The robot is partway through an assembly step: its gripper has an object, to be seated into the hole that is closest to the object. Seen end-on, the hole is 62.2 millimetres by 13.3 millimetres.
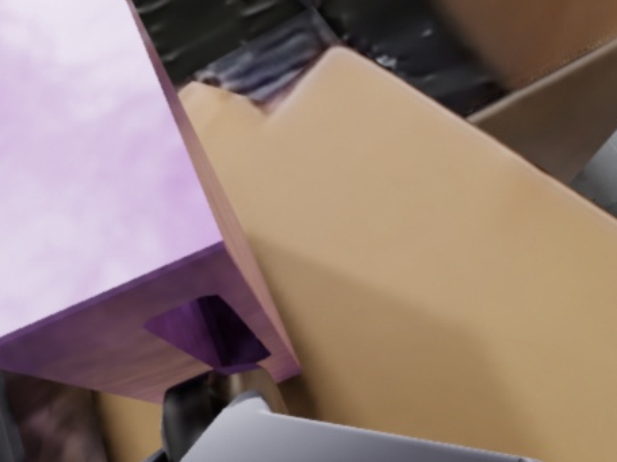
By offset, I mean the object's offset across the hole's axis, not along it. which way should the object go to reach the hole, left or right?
right
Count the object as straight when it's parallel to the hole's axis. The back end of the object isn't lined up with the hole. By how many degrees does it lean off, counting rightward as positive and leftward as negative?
+2°
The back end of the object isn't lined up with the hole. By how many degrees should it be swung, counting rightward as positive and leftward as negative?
-2°
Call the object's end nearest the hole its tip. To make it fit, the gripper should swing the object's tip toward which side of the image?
Right
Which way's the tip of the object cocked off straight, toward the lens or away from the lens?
Toward
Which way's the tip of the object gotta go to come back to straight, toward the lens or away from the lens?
Away
